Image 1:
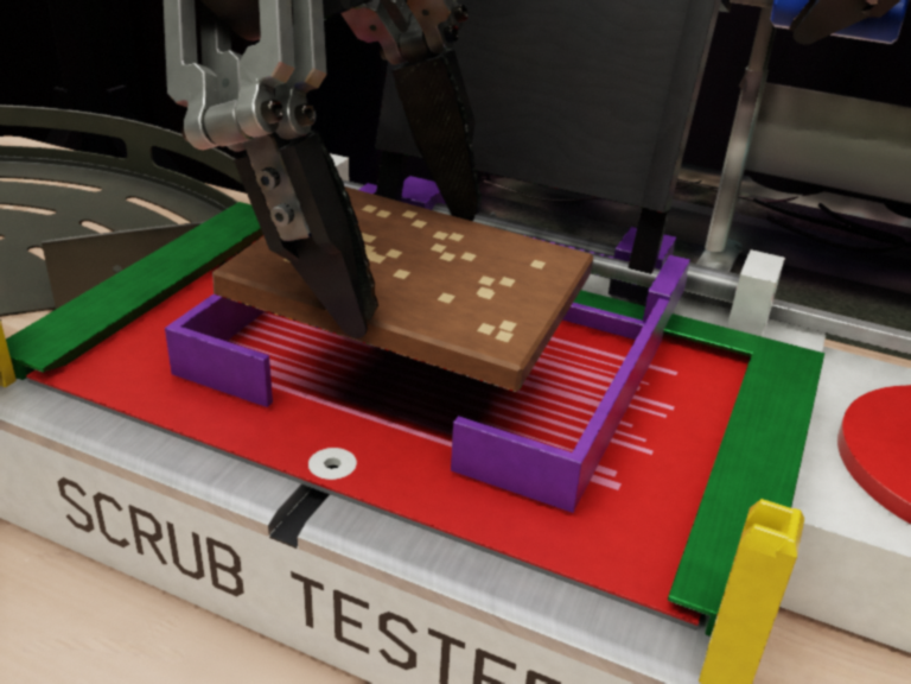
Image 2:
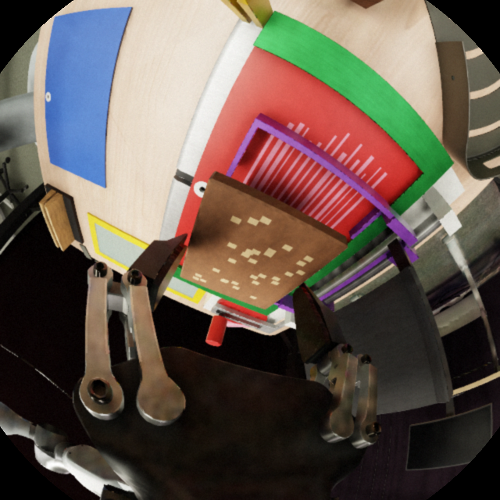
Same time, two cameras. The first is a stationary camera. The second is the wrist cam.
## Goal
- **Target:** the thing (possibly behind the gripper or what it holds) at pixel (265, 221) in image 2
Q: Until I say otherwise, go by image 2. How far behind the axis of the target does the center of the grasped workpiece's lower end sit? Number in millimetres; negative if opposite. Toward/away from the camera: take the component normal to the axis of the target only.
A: -0.3
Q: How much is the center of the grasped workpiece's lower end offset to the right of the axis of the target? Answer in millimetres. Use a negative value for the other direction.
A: -6.1
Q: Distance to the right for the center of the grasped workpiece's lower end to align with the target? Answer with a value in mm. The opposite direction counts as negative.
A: 6.1
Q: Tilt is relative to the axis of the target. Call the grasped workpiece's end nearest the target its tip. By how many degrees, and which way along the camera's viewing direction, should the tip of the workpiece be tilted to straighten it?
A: 3° away from the camera
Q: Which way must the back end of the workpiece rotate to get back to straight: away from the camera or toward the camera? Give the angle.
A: Toward the camera, 3°
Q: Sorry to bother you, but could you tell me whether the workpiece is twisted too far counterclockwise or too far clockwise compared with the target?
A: Counterclockwise
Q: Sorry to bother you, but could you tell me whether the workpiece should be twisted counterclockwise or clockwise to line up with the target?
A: Clockwise
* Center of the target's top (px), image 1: (413, 373)
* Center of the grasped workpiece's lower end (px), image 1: (412, 285)
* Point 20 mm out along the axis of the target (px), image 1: (414, 326)
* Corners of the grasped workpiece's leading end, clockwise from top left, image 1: (211, 295), (334, 204), (590, 276), (517, 395)
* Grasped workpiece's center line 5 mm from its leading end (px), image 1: (413, 272)
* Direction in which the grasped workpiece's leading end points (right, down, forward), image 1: [-0.10, 0.83, 0.55]
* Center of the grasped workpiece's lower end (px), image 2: (249, 255)
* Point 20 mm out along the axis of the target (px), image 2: (262, 238)
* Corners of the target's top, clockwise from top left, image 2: (254, 45), (420, 169), (268, 302), (168, 258)
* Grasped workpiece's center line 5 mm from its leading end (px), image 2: (247, 261)
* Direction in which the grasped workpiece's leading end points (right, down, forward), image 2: [0.19, -0.75, 0.63]
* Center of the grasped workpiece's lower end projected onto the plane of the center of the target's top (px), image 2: (258, 219)
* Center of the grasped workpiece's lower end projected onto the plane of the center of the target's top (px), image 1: (409, 383)
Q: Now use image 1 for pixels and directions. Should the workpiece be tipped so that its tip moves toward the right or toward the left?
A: Its tip should move toward the right.
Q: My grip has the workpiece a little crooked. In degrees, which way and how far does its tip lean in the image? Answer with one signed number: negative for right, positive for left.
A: 3°
